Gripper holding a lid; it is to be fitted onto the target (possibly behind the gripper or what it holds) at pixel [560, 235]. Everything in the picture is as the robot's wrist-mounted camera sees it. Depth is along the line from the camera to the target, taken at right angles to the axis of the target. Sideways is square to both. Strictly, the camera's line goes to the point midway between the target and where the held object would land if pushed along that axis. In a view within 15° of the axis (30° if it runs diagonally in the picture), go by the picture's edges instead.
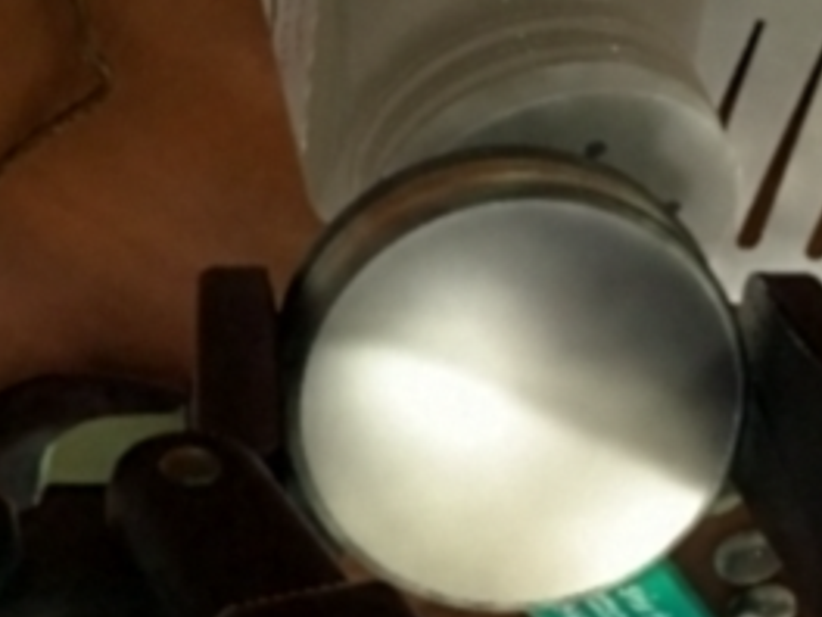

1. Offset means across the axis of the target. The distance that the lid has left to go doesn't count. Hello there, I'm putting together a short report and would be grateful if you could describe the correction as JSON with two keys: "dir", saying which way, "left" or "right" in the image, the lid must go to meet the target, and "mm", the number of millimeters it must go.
{"dir": "right", "mm": 10.3}

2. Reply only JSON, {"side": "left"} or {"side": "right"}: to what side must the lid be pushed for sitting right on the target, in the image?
{"side": "right"}

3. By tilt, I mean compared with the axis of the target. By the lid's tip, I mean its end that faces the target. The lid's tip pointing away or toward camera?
away

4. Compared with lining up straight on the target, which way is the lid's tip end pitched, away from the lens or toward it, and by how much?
Away from the lens, 28°

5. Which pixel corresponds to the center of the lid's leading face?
[496, 361]

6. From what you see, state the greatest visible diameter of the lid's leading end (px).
458 px

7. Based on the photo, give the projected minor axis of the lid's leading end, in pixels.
418 px

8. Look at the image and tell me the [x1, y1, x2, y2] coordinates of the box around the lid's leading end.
[270, 142, 725, 564]

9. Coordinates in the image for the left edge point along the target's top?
[383, 296]

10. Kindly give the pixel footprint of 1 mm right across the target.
9.7

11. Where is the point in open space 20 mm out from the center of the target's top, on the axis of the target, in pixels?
[619, 383]

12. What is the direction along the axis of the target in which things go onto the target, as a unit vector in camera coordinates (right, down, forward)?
[-0.12, -0.68, 0.72]

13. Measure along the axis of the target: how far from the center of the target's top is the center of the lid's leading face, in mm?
15.2 mm

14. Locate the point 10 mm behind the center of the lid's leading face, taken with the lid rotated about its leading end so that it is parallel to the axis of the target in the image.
[524, 443]

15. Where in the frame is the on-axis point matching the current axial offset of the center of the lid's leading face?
[603, 345]

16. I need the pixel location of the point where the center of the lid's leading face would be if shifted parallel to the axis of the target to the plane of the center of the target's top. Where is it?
[459, 250]
